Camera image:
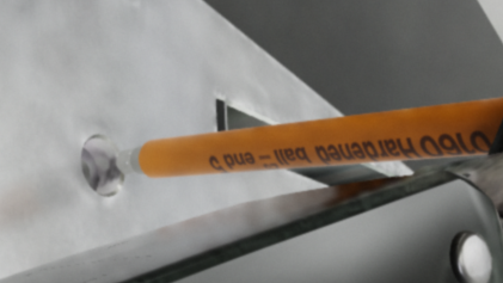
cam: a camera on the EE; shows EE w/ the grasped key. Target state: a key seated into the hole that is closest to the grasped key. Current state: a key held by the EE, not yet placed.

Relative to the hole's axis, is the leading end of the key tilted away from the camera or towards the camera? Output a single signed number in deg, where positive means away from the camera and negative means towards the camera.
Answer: 21

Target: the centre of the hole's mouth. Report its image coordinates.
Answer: (103, 165)

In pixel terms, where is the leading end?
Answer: (124, 161)

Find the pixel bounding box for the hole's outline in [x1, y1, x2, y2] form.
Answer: [83, 137, 122, 193]

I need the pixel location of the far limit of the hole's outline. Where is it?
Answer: (121, 160)

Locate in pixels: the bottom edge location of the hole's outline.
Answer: (111, 193)

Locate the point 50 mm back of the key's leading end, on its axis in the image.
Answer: (278, 146)

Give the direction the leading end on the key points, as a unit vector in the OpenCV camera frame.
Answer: [-0.68, 0.13, 0.72]

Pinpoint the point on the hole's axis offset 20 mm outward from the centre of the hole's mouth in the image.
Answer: (180, 142)

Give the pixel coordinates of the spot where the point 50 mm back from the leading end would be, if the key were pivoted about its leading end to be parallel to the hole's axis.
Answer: (333, 99)

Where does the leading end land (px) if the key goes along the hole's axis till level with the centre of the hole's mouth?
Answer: (105, 167)
